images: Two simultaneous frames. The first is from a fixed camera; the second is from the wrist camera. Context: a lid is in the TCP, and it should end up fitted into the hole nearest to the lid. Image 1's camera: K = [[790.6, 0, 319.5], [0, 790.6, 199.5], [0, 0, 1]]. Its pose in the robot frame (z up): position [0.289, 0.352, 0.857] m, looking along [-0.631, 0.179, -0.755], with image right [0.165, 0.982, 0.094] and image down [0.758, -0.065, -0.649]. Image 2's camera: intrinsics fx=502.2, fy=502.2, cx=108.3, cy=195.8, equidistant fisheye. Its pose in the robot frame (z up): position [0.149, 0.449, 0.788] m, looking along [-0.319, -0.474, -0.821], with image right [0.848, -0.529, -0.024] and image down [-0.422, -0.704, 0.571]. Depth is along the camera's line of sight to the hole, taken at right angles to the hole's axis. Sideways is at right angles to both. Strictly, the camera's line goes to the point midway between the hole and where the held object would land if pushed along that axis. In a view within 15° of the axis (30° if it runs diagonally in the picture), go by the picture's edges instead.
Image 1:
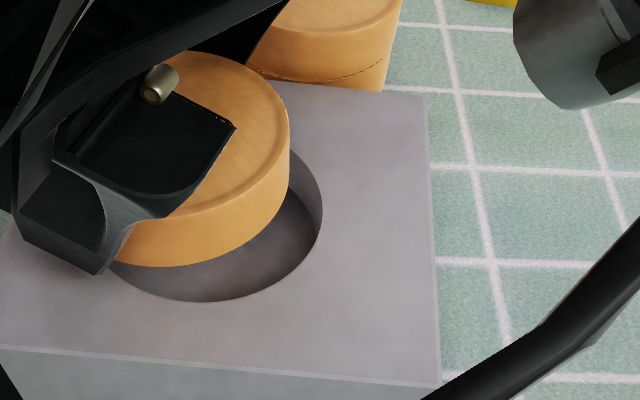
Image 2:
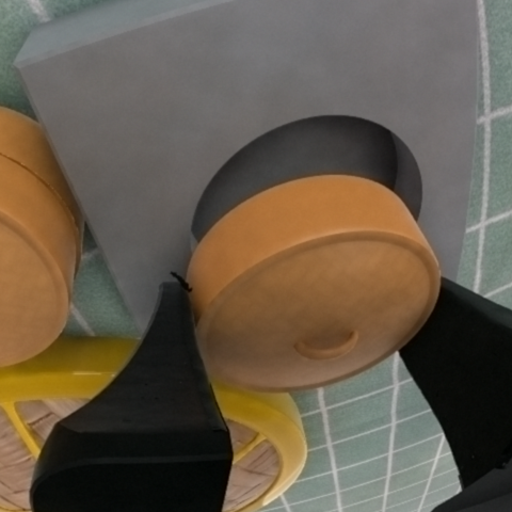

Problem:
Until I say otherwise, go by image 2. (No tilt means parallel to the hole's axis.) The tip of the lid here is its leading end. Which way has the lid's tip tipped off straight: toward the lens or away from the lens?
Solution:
Toward the lens, by 3°.
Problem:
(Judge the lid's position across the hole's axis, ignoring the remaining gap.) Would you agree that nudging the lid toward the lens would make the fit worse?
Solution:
No
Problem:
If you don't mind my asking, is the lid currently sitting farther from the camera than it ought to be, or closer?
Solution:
farther
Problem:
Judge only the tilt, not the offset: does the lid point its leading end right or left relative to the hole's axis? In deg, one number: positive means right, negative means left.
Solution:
+2
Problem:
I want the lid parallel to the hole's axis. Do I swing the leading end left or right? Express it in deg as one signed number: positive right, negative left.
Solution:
-2
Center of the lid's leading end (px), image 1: [172, 174]
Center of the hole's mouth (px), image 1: [205, 203]
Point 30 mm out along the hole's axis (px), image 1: [203, 122]
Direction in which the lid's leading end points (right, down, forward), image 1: [-0.03, 0.67, 0.74]
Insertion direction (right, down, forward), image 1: [-0.09, 0.65, 0.76]
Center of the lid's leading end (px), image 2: [304, 272]
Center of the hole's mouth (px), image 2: [312, 228]
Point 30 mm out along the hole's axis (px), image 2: [351, 317]
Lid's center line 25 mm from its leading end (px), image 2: [330, 353]
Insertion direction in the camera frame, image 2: [0.02, -0.57, 0.82]
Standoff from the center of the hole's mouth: 5.1 mm
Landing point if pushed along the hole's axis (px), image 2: [299, 259]
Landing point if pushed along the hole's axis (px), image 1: [173, 187]
